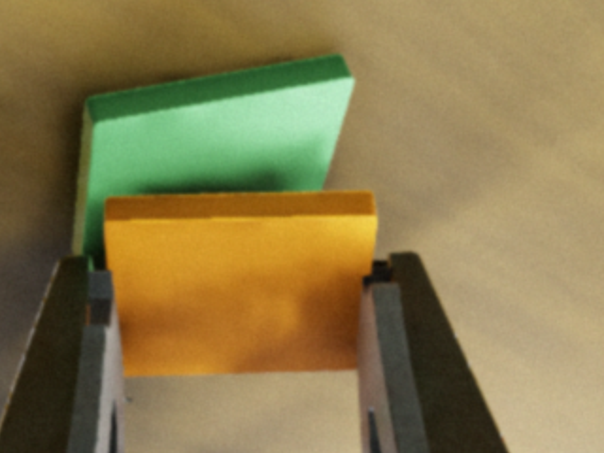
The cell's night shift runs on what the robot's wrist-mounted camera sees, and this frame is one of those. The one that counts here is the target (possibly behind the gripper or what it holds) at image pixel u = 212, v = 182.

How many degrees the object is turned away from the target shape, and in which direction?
6° counterclockwise
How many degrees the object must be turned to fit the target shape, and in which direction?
6° clockwise
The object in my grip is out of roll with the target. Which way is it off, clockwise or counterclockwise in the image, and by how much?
Counterclockwise, by 6°.
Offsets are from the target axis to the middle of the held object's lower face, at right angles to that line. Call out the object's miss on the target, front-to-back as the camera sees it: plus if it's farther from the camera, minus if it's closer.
+8.2 mm
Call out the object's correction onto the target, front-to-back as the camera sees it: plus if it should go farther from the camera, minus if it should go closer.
-8.2 mm
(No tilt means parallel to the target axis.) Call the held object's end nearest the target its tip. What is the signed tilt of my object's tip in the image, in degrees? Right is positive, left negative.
14°
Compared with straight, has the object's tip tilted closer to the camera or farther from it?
Farther from the camera.
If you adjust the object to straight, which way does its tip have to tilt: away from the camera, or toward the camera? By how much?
Toward the camera, 10 degrees
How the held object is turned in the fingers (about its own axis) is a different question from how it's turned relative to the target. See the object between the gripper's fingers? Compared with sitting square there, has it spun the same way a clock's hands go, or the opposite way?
It has spun the same way as a clock's hands, by 2°.
